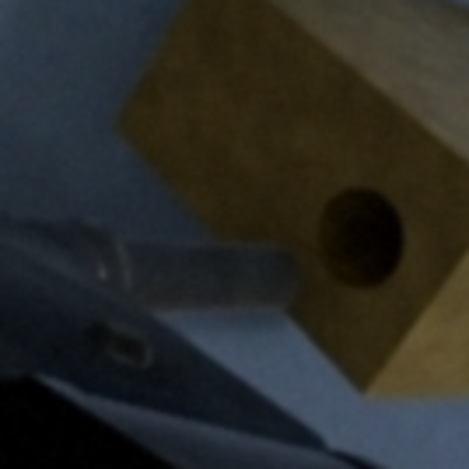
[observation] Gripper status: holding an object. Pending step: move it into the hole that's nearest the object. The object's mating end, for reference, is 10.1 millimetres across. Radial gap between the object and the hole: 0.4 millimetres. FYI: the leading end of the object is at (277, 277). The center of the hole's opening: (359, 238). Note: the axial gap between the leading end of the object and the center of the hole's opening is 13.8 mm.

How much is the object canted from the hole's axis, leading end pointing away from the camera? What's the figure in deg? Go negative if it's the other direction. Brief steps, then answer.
Leading end at (277, 277)
20 mm back along its center line: (158, 276)
If it were straight, that would be at (135, 270)
The difference has a component of 21.9 px closer to the camera
At about 7.8 px/mm, that's 21.9 / 7.8 = 2.8 mm
Its rear end leans asin(2.8 / 20) = 8° that way, so its leading end points farther from the camera
=> 8
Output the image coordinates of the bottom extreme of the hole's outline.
(359, 289)
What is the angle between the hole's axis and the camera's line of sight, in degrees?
37°
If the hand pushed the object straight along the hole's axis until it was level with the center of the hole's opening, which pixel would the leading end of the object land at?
(364, 281)
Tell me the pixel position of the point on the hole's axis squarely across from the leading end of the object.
(272, 231)
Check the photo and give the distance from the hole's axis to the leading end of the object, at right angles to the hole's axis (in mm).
4.6 mm
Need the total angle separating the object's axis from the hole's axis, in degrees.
8°
